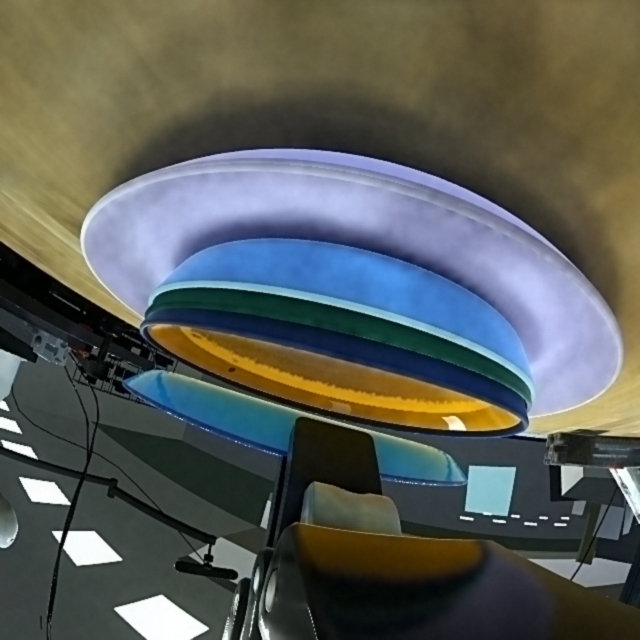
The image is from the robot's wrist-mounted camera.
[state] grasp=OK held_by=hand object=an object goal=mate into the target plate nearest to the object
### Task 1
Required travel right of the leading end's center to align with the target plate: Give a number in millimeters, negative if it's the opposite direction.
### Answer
11.2

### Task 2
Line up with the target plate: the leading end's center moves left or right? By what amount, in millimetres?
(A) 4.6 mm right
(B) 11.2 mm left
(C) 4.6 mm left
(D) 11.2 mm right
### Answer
D

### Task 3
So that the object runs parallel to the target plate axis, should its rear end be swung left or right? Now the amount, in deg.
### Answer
0 degrees

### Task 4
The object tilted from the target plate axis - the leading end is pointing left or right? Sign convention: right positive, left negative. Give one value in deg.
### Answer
0

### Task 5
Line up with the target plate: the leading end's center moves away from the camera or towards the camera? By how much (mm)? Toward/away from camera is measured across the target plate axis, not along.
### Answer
Hard to tell from this view: somewhere between 19.0 mm towards and 1.0 mm away. A closer look or another angle would help.

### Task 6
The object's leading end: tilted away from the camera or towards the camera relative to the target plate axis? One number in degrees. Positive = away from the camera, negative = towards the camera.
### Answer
1
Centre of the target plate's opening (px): [328, 400]
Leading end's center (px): [300, 417]
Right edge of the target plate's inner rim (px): [488, 435]
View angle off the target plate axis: 84 degrees
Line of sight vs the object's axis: 88 degrees
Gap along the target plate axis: 11.0 mm
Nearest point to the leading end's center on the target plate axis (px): [322, 422]
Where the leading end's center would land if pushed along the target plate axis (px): [306, 397]
